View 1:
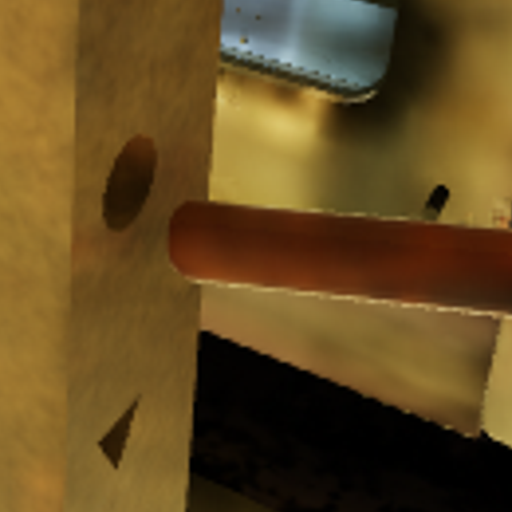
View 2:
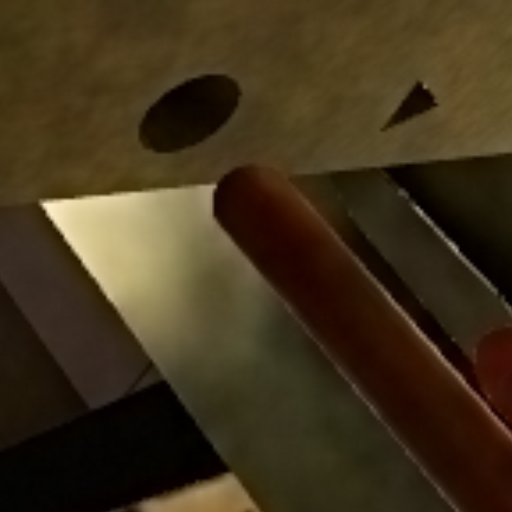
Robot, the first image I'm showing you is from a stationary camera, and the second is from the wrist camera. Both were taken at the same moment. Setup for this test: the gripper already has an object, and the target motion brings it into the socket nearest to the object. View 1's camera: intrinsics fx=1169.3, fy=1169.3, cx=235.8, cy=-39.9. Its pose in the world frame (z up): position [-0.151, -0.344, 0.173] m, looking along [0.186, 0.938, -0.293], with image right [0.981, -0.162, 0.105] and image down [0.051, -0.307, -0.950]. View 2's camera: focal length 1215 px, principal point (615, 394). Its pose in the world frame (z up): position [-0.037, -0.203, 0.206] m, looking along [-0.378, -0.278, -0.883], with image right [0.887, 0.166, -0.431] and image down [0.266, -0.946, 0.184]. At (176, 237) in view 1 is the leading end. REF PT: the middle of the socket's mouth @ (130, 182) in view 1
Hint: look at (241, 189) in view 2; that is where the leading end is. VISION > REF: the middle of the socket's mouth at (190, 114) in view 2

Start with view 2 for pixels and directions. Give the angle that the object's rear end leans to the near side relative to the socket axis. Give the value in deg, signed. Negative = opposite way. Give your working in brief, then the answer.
If it were straight, the object would be seen about 64° from end-on
It's seen about 51° from end-on
Its rear end leans 64 - 51 = 13° to the near side, so its leading end points to the far side
Final answer: 13
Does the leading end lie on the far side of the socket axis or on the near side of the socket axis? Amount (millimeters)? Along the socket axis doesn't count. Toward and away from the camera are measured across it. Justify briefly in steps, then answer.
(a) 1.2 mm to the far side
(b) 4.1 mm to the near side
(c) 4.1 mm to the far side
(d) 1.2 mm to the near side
View 2: leading end at (241, 189), socket at (190, 114)
View 1: leading end at (176, 237), socket at (130, 182)
Let g be the gap along the axis, d the offset away from view 2's camera, and s the offset to the right in view 2
s ≈ -0.5 mm
In view 2 it looks 9.3 mm out along the axis: 0.87 g + 0.49 d = 9.3
In view 1 it looks 4.1 mm across the axis (down is positive): 1.0 d + 0.06 s = 4.1
Solving: g = 8.4 mm, d = 4.1 mm
Final answer: c
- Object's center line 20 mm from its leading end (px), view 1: (345, 253)
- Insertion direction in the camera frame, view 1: [-0.89, -0.22, 0.41]
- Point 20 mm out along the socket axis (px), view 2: (298, 255)
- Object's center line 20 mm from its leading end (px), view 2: (342, 308)
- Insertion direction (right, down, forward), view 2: [-0.62, -0.78, 0.14]
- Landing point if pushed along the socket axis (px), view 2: (198, 132)
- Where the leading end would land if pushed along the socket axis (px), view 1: (116, 214)
